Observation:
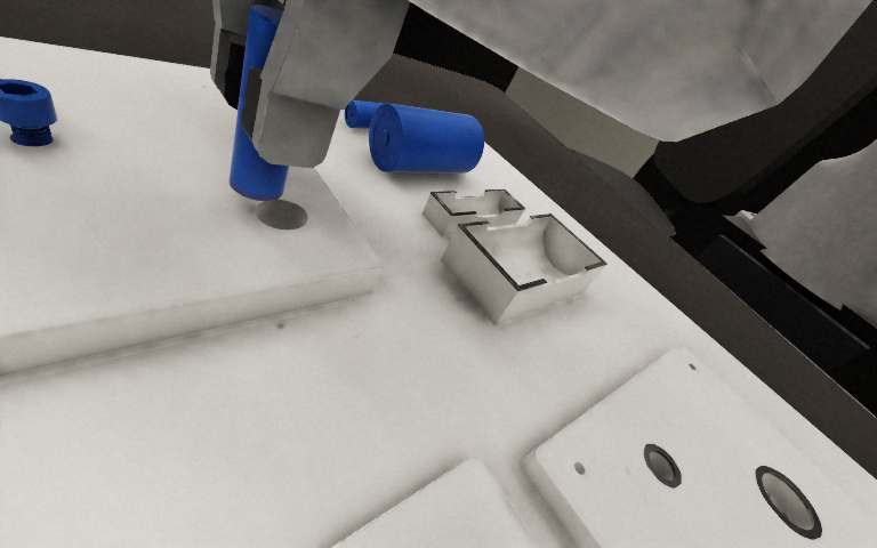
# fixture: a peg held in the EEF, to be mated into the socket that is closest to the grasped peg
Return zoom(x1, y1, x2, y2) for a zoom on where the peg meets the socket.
zoom(170, 130, 340, 300)
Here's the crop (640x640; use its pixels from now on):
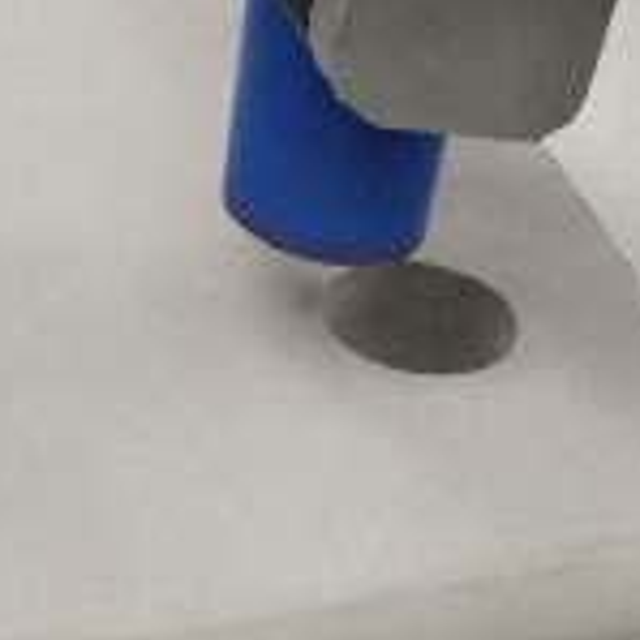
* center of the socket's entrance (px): (421, 315)
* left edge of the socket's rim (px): (319, 299)
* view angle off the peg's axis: 58 degrees

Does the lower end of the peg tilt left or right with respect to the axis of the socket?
left

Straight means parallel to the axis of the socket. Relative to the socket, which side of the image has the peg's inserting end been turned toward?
Left
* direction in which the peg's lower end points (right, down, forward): [-0.40, 0.72, 0.56]
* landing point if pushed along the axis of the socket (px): (320, 291)
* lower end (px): (326, 215)
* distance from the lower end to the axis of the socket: 8.6 mm
